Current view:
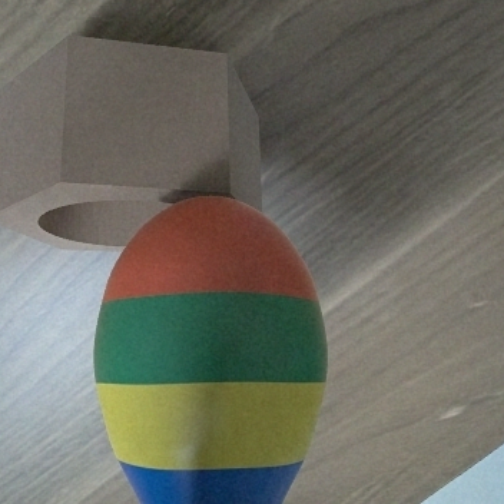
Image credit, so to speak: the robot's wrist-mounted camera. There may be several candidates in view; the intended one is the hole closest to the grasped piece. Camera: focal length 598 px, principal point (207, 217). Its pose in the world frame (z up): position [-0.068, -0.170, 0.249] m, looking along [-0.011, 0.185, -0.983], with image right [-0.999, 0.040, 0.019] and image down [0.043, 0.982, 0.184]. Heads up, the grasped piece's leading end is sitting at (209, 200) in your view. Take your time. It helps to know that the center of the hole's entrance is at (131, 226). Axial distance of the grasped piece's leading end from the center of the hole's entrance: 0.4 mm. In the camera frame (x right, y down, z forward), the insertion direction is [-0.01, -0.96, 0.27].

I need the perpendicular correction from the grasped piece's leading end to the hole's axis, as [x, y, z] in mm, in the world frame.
[24.4, 12.0, -26.0]
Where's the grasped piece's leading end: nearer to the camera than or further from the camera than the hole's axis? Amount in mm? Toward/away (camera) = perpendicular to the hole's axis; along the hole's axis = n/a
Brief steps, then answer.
Leading end at (209, 200), hole at (131, 226)
Gap along the axis ≈ 0.4 mm
Pushed straight in, it lands at (209, 198)
Its miss has a component of 28.7 px nearer to the camera
Scale that way ≈ 0.95 px/mm
Offset = 28.7 / 0.95 = 30.2 mm
=> 30.2 mm nearer
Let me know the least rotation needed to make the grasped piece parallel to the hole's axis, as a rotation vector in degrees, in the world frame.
[-1, 0, 0]
